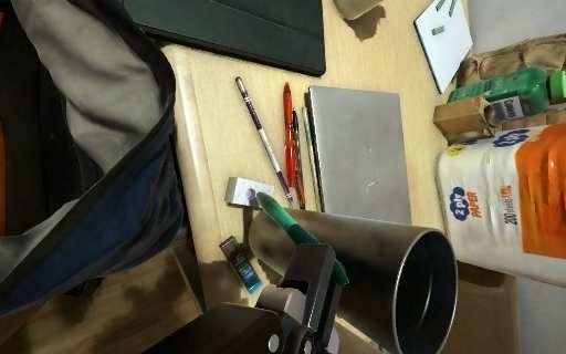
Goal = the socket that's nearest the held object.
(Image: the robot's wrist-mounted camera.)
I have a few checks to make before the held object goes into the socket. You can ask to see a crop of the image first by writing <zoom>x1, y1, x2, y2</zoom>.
<zoom>220, 150, 340, 270</zoom>
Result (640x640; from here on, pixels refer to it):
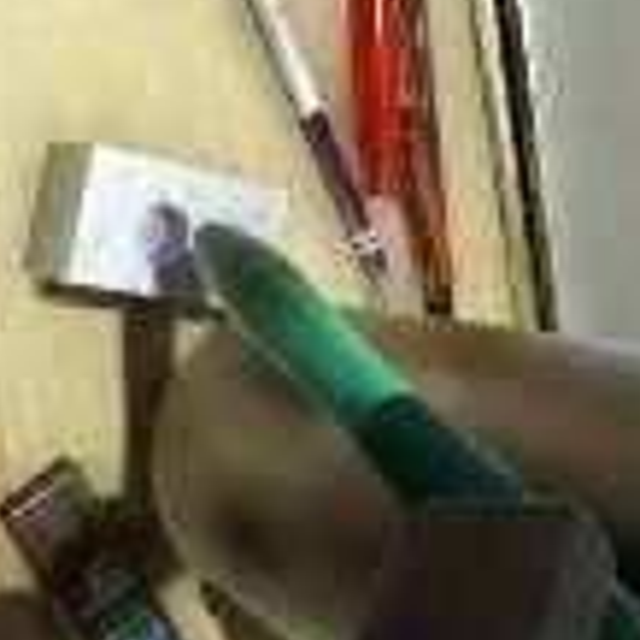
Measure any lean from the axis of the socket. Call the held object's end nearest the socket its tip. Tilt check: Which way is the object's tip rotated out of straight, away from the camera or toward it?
The tip is rotated 8.8° away from the camera.
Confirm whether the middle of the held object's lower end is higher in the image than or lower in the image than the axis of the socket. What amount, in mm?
0.4 mm higher
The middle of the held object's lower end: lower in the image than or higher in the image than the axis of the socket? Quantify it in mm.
0.4 mm higher
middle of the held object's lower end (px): (209, 236)
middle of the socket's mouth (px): (163, 233)
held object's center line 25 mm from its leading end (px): (248, 276)
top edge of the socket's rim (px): (167, 203)
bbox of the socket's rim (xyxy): [136, 203, 190, 263]
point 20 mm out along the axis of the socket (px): (206, 238)
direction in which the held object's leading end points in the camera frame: [-0.37, -0.21, 0.91]
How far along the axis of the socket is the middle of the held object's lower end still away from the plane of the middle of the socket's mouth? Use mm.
Unclear at this size: roughly 13 to 39 mm. A closer look would settle it.
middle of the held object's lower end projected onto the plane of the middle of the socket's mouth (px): (164, 231)
